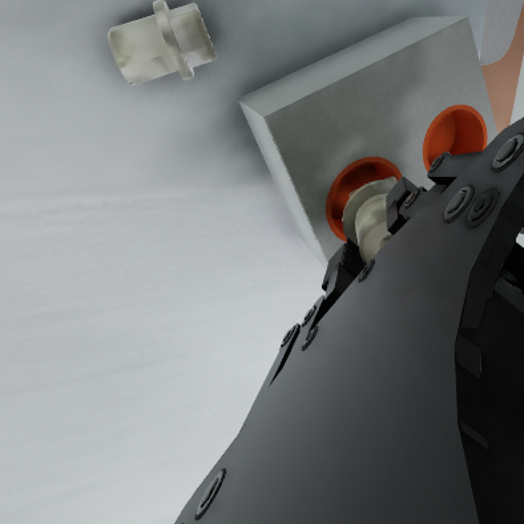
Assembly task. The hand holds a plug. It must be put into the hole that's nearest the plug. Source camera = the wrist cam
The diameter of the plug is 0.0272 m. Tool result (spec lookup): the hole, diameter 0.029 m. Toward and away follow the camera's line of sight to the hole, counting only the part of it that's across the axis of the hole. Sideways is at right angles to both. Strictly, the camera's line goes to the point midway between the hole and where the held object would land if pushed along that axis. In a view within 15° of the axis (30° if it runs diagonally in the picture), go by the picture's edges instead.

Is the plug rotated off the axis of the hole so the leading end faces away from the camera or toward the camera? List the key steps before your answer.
Leading end at (379, 205)
20 mm back along its center line: (389, 233)
If it were straight, that would be at (412, 229)
The difference has a component of 14.5 px toward the camera
At about 2.5 px/mm, that's 14.5 / 2.5 = 5.8 mm
Its rear end leans asin(5.8 / 20) = 17° that way, so its leading end points away from the camera
Answer: Away

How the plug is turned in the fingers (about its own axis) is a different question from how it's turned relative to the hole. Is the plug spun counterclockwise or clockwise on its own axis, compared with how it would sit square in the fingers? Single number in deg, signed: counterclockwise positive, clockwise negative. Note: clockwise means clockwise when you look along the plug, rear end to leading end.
-30

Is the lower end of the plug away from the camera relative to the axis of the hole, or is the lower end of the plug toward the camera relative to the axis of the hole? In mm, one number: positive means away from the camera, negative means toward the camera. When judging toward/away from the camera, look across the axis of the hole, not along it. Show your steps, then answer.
Leading end at (379, 205), hole at (367, 200)
Gap along the axis ≈ 6.0 mm
Pushed straight in, it lands at (370, 198)
Its miss has a component of 1.9 px away from the camera
Scale that way ≈ 2.24 px/mm
Offset = 1.9 / 2.24 = 0.8 mm
Answer: 0.8

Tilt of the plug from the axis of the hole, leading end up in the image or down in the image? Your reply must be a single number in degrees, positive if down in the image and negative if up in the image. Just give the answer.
-15
